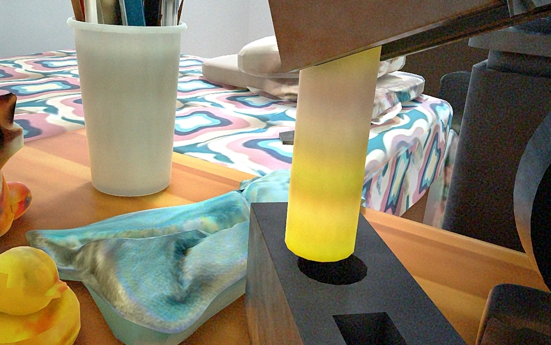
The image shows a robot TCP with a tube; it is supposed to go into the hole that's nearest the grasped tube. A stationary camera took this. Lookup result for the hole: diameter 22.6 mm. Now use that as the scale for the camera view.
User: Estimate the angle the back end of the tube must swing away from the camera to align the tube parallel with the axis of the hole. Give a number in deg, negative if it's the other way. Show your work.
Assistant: If it were straight, the tube would be seen about 63° from end-on
It's seen about 61° from end-on
Its back end leans 63 - 61 = 2° closer to the camera, so its leading end points farther from the camera
=> 2

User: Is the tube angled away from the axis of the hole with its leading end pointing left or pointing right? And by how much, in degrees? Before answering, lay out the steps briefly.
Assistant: Leading end at (319, 244)
50 mm back along its center line: (336, 89)
If it were straight, that would be at (337, 88)
The difference has a component of 0.1 px left
At about 3.53 px/mm, that's 0.1 / 3.53 = 0.0 mm
Its back end leans asin(0.0 / 50) = 0° that way
=> 0°

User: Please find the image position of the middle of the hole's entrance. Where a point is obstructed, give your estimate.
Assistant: (332, 265)

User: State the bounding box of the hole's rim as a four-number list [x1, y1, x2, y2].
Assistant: [297, 248, 367, 284]

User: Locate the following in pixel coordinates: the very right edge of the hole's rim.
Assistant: (367, 270)

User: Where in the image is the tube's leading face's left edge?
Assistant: (284, 239)

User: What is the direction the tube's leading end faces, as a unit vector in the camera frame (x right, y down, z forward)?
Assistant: [-0.07, 0.93, 0.37]

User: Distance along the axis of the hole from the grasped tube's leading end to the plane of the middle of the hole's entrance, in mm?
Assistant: 7.9 mm

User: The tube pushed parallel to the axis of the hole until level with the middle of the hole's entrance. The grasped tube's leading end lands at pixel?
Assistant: (317, 266)

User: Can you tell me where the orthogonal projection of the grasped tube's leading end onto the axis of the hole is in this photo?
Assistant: (334, 244)

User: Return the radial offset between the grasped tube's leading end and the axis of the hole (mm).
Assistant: 5.0
